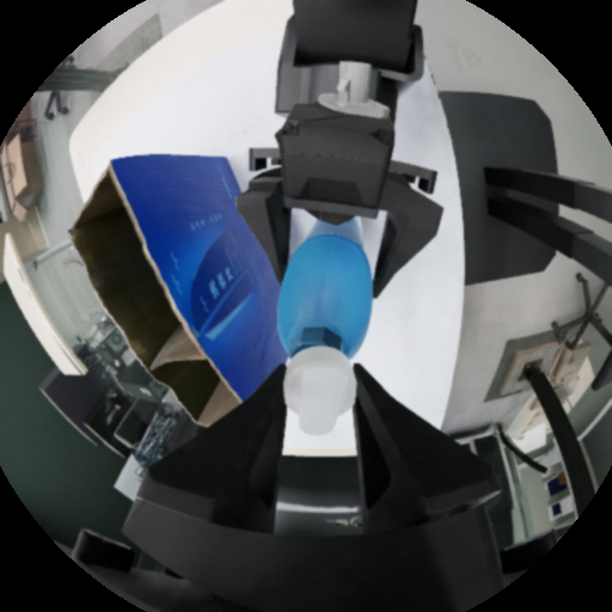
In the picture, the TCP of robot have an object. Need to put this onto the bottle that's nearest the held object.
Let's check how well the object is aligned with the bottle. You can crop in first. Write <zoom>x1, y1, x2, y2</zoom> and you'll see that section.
<zoom>260, 300, 380, 420</zoom>
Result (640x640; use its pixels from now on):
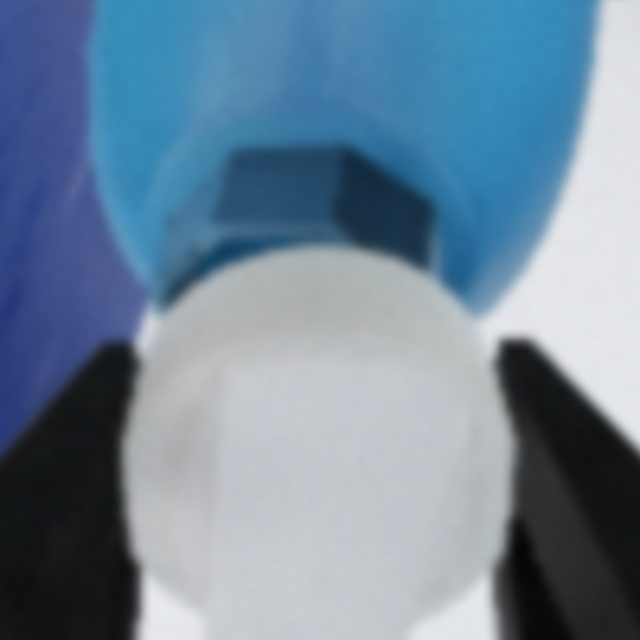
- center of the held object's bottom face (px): (316, 403)
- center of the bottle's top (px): (294, 330)
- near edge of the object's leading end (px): (340, 245)
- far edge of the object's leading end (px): (295, 539)
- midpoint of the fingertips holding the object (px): (317, 395)
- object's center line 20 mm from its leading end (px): (318, 553)
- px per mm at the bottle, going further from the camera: 7.8
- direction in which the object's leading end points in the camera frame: [0.04, -0.31, 0.95]
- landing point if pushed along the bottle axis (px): (323, 363)

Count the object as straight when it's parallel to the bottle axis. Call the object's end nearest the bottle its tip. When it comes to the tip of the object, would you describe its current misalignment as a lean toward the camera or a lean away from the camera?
Away

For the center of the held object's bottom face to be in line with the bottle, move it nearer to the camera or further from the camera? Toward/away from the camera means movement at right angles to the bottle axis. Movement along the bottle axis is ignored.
nearer

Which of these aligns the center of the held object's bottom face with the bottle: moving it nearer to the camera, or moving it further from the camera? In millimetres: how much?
nearer, 3.6 mm

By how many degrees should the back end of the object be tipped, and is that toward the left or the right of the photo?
5°, toward the left.

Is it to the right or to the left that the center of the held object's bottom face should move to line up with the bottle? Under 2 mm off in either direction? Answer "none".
left

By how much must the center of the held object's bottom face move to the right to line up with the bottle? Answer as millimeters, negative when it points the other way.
-3.0
